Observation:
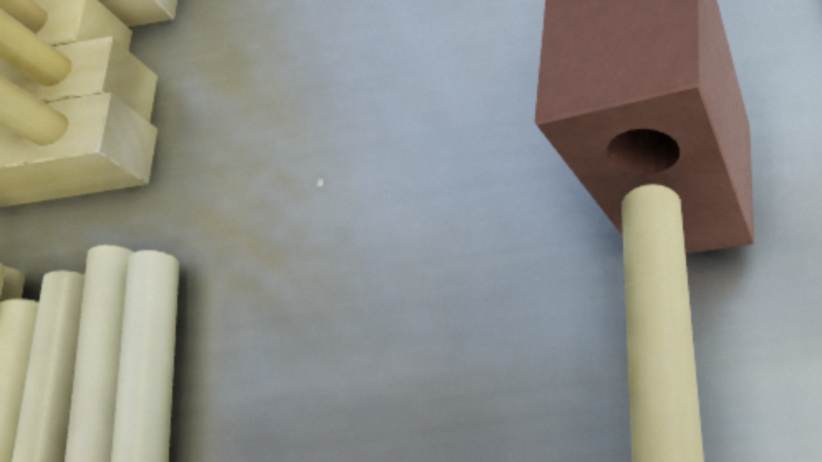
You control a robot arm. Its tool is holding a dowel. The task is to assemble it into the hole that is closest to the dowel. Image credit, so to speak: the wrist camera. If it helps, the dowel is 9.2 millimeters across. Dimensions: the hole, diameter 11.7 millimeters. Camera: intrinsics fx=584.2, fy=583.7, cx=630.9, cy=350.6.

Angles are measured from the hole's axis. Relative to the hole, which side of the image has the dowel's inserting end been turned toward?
Left
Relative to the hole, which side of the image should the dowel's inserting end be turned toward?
Right
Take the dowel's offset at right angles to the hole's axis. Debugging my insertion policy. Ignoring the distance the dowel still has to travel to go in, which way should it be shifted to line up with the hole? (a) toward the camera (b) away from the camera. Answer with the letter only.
a
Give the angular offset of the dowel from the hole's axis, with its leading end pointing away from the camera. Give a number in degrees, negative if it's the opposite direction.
7
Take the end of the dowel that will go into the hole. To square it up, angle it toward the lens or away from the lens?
Toward the lens
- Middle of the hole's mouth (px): [643, 152]
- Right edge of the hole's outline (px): [680, 153]
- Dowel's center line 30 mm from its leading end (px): [662, 381]
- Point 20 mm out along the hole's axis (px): [640, 267]
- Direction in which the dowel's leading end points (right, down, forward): [-0.04, -0.91, 0.41]
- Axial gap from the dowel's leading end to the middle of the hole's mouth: 8.4 mm
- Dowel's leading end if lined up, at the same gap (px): [642, 199]
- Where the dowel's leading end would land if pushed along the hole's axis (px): [651, 155]
